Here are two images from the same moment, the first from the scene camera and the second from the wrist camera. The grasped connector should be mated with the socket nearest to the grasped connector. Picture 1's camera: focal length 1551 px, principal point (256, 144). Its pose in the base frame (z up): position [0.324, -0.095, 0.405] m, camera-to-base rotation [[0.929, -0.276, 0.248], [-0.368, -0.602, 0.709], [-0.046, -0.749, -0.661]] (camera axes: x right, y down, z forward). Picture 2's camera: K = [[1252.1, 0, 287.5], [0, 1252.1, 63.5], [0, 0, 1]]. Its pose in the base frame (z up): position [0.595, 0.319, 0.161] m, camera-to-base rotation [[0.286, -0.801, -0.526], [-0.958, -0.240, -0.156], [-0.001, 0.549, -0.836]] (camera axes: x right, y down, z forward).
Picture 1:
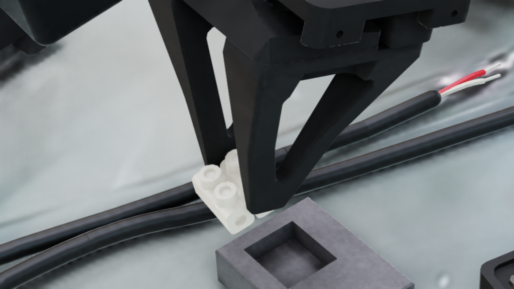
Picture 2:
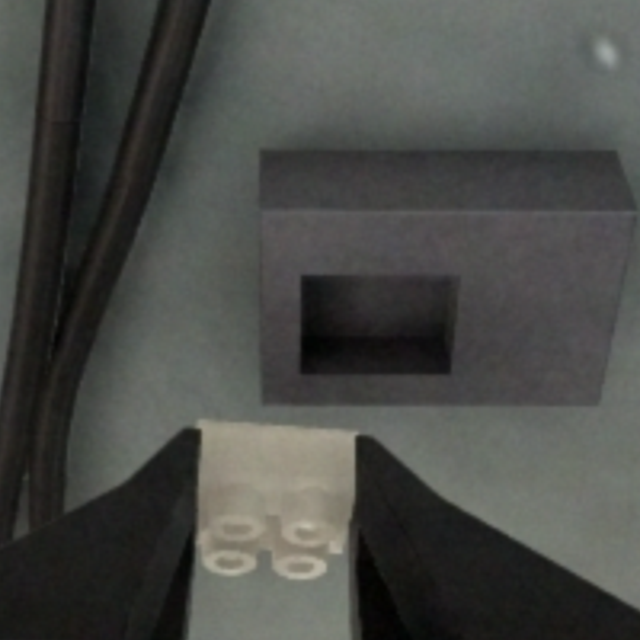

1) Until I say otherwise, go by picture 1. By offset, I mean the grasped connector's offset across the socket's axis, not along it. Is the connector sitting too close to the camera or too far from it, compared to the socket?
Too far

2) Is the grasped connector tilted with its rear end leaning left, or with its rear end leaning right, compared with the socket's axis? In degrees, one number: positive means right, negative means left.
-9

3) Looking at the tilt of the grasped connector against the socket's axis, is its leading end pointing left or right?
right
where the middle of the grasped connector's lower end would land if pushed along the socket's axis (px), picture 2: (272, 363)
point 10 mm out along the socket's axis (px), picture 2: (381, 373)

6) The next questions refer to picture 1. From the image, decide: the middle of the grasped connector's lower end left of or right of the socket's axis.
left

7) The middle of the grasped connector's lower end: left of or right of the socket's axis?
left
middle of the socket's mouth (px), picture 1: (290, 254)
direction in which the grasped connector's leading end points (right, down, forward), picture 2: [0.01, -0.69, 0.73]

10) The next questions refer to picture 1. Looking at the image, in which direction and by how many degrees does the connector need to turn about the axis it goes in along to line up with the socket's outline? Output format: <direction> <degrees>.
counterclockwise 7

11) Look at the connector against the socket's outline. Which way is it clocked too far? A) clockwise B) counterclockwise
A
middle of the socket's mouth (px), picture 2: (377, 326)
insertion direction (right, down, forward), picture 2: [0.00, -0.55, 0.84]
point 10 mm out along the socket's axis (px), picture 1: (289, 233)
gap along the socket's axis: 19 mm

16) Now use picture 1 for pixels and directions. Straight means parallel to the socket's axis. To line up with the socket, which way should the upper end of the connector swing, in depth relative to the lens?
Away from the lens

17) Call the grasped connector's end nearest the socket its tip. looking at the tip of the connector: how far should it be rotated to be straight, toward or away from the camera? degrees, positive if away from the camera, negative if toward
-6°
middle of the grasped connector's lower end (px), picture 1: (239, 200)
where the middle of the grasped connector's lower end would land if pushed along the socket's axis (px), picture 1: (241, 239)
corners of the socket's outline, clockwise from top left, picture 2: (300, 275), (460, 275), (450, 375), (299, 374)
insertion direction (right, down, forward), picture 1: [0.05, 0.75, 0.66]
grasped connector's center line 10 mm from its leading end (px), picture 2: (269, 518)
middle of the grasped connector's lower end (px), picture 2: (271, 455)

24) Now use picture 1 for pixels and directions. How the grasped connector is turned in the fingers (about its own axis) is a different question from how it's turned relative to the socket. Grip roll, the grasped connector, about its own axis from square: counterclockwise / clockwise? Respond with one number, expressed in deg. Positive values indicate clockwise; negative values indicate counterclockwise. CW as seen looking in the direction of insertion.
+4

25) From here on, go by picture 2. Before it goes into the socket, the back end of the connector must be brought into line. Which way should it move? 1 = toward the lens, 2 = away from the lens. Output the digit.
1
